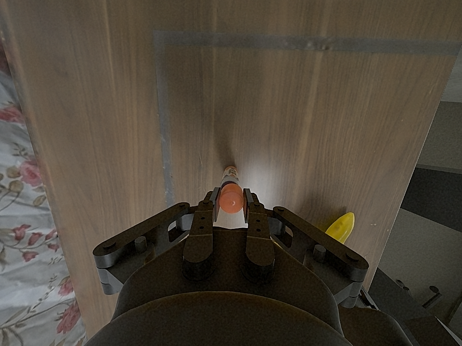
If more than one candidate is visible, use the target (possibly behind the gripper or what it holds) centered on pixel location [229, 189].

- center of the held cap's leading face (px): (232, 193)
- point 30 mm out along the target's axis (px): (228, 198)
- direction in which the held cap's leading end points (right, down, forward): [0.03, -0.23, 0.97]

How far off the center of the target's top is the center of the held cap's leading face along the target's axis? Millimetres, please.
Hard to tell from this far: probably 0 to 18 mm. A closer look would help.
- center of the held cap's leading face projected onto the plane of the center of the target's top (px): (232, 190)

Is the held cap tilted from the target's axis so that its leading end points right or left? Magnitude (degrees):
1 degree right

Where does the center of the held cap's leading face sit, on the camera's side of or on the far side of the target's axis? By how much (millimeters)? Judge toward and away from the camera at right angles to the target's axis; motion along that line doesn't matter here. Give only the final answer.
2.0 mm to the far side
